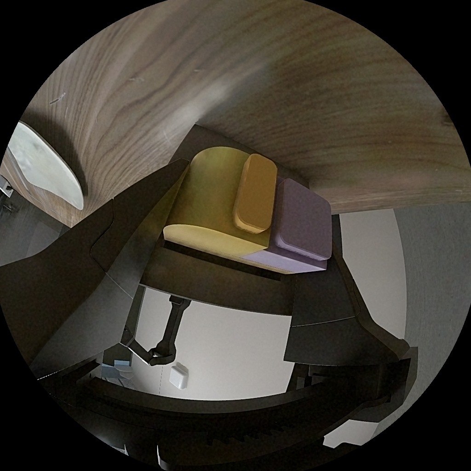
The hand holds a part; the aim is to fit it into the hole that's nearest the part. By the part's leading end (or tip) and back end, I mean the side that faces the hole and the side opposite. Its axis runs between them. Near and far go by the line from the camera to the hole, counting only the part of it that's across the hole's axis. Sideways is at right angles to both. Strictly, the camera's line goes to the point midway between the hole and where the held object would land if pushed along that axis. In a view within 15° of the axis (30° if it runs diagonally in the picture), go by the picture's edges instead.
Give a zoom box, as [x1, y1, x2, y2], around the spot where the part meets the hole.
[90, 90, 350, 350]
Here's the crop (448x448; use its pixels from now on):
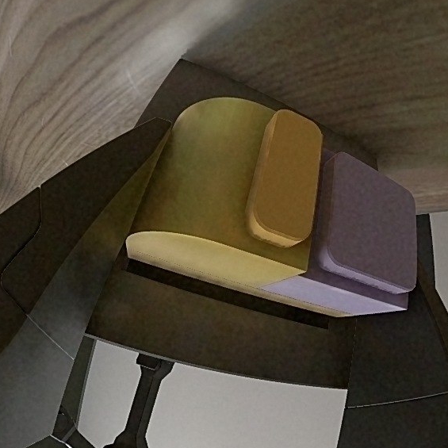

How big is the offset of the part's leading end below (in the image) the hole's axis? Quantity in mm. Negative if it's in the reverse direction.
-1.7

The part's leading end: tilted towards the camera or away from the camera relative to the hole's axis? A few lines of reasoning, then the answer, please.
Leading end at x=255, y=239
30 mm back along its center line: x=311, y=198
If it were straight, that would be at x=317, y=191
The difference has a component of 8.0 px towards the camera
At about 3.34 px/mm, that's 8.0 / 3.34 = 2.4 mm
Its back end leans asin(2.4 / 30) = 5° that way, so its leading end points away from the camera
=> away

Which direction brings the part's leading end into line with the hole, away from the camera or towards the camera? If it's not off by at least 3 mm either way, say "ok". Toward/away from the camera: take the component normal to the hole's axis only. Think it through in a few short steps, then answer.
Leading end at x=255, y=239, hole at x=247, y=251
Gap along the axis ≈ 3.7 mm
Pushed straight in, it lands at x=249, y=243
Its miss has a component of 7.1 px away from the camera
Scale that way ≈ 2.91 px/mm
Offset = 7.1 / 2.91 = 2.4 mm
=> ok

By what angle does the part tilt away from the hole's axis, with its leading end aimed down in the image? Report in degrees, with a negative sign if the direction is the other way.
-1
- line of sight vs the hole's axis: 30°
